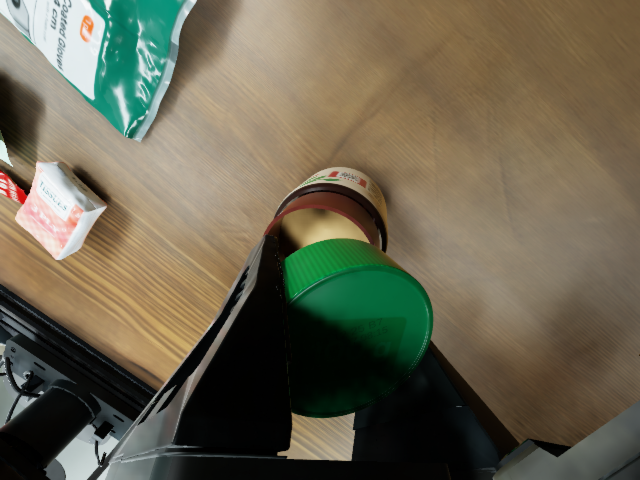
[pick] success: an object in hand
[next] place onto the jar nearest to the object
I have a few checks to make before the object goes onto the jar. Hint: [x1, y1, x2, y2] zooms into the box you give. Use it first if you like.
[210, 100, 480, 370]
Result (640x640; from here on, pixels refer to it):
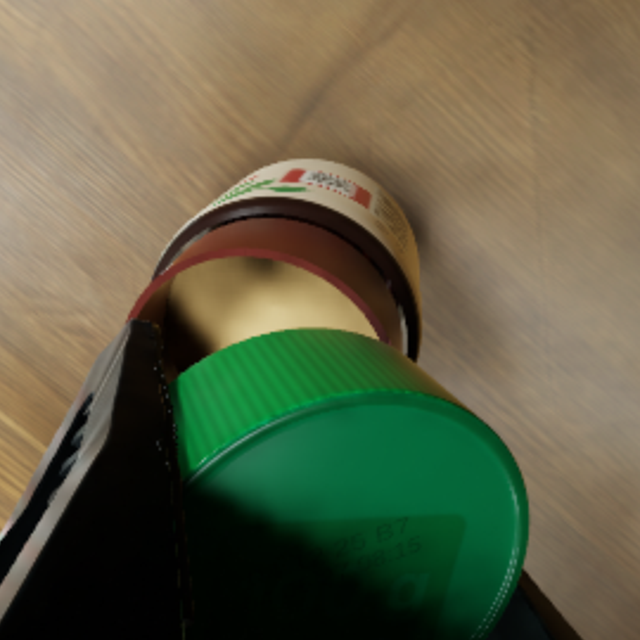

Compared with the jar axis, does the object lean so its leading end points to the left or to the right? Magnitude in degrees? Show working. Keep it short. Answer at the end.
Leading end at [289, 499]
20 mm back along its center line: [330, 573]
If it were straight, that would be at [267, 581]
The difference has a component of 56.6 px to the right
At about 6.44 px/mm, that's 56.6 / 6.44 = 8.8 mm
Its back end leans asin(8.8 / 20) = 26° that way, so its leading end points to the left
So: 26 deg left

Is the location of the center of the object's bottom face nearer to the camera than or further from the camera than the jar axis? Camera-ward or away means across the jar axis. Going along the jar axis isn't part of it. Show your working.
Leading end at [289, 499], jar at [253, 386]
Gap along the axis ≈ 18.5 mm
Pushed straight on, it lands at [305, 442]
Its miss has a component of 35.1 px further from the camera
Scale that way ≈ 4.02 px/mm
Offset = 35.1 / 4.02 = 8.7 mm
So: Further

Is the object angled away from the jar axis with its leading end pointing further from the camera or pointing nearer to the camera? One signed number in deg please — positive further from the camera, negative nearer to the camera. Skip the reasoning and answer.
12
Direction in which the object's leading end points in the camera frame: [-0.28, -0.35, 0.90]
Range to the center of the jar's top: 13.2 cm
